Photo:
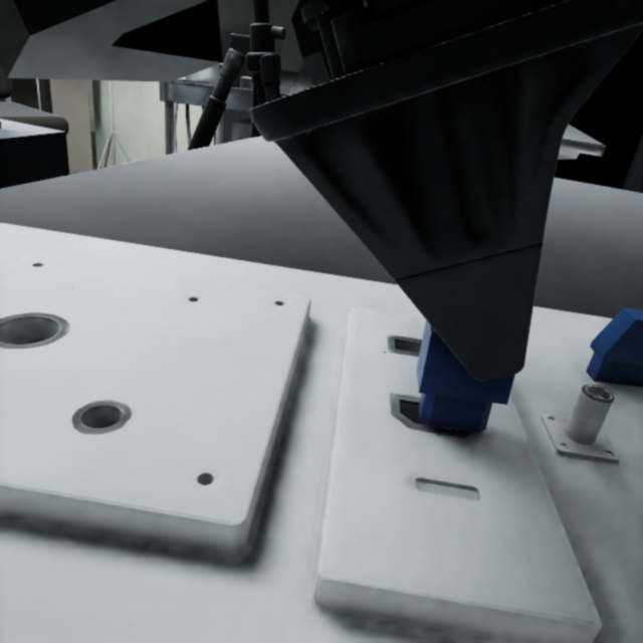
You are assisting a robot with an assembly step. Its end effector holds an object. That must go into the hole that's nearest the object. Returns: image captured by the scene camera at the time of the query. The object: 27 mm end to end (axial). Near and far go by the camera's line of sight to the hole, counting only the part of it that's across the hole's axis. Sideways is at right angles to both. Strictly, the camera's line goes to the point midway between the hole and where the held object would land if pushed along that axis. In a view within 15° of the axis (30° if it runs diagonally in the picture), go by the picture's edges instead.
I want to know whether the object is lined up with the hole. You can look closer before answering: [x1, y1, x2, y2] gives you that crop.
[370, 290, 550, 470]
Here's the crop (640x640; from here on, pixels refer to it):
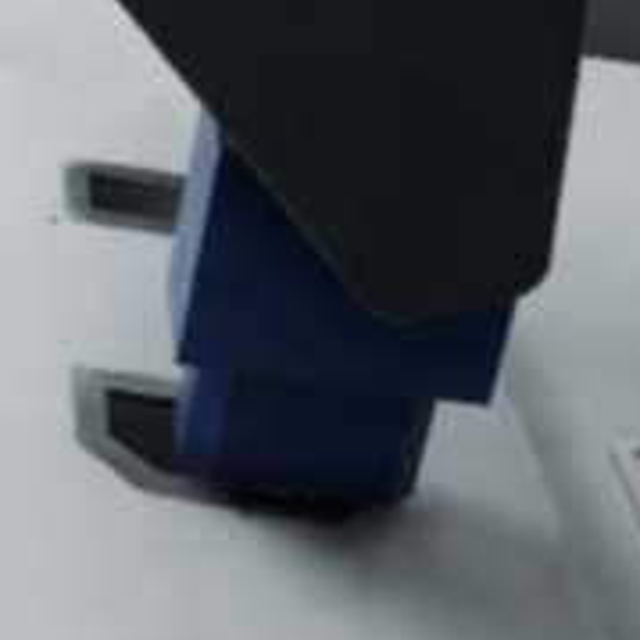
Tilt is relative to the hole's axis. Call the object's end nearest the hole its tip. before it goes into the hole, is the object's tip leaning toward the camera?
yes
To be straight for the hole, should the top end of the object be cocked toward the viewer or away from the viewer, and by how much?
Toward the viewer, 2°
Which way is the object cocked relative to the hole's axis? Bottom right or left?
right
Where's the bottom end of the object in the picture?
(292, 462)
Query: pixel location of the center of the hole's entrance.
(229, 444)
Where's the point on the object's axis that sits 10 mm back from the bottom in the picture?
(319, 344)
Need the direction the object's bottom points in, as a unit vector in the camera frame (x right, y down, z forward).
[-0.10, 0.91, 0.40]
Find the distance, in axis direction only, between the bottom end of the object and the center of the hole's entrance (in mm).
1.5
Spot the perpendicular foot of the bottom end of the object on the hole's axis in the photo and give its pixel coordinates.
(233, 428)
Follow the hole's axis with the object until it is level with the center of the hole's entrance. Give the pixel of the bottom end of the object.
(287, 479)
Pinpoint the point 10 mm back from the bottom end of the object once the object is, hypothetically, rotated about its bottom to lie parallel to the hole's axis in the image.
(325, 349)
